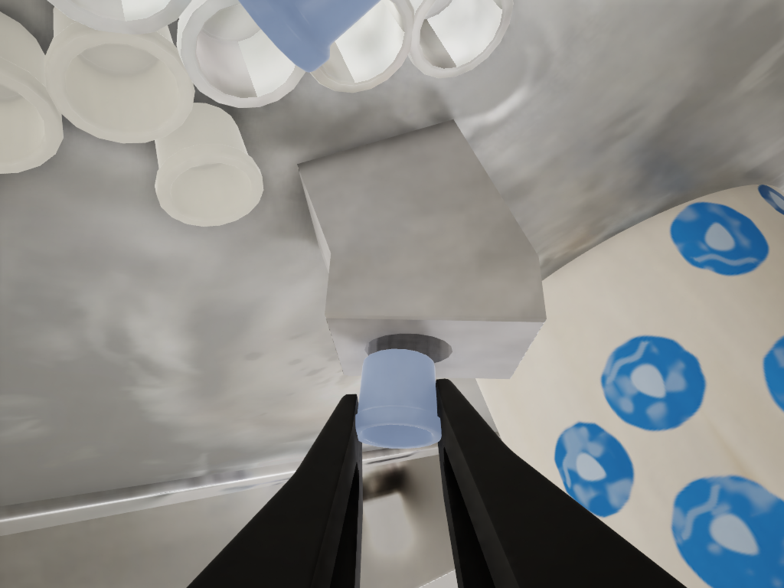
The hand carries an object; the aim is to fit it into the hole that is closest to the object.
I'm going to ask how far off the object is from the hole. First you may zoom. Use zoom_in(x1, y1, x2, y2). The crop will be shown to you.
zoom_in(290, 290, 470, 470)
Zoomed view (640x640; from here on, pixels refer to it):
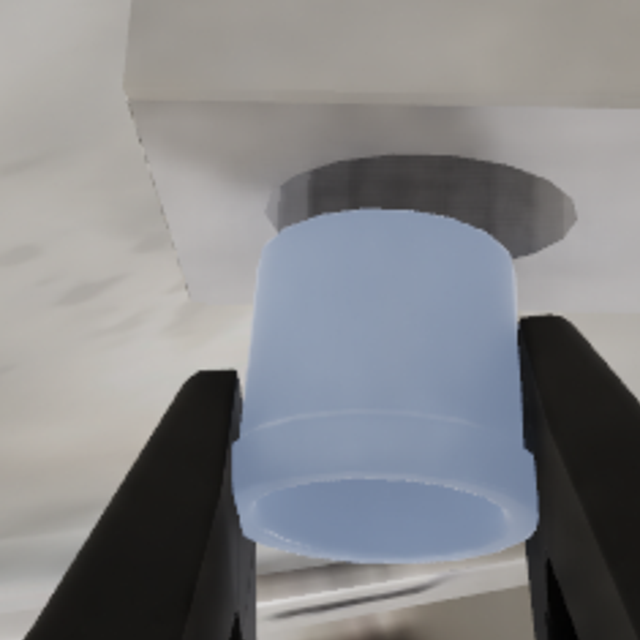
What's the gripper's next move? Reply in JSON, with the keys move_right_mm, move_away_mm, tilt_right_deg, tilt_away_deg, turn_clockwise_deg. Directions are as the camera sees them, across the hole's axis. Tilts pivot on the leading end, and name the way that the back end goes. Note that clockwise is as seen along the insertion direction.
{"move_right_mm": 2.2, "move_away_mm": 0.1, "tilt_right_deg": 0, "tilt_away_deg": 4, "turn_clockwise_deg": 0}
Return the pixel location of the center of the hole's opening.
(420, 216)
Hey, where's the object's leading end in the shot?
(386, 261)
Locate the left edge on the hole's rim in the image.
(264, 212)
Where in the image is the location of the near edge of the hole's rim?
(423, 153)
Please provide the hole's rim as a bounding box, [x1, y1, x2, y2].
[264, 154, 577, 268]
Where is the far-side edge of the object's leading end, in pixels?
(386, 312)
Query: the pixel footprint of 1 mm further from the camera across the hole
5.6
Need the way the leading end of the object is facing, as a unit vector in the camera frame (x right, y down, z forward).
[0.03, -0.84, 0.54]
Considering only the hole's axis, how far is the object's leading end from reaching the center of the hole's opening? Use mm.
3.3 mm
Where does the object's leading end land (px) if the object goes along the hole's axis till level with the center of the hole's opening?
(387, 215)
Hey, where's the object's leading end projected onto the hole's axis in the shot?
(420, 263)
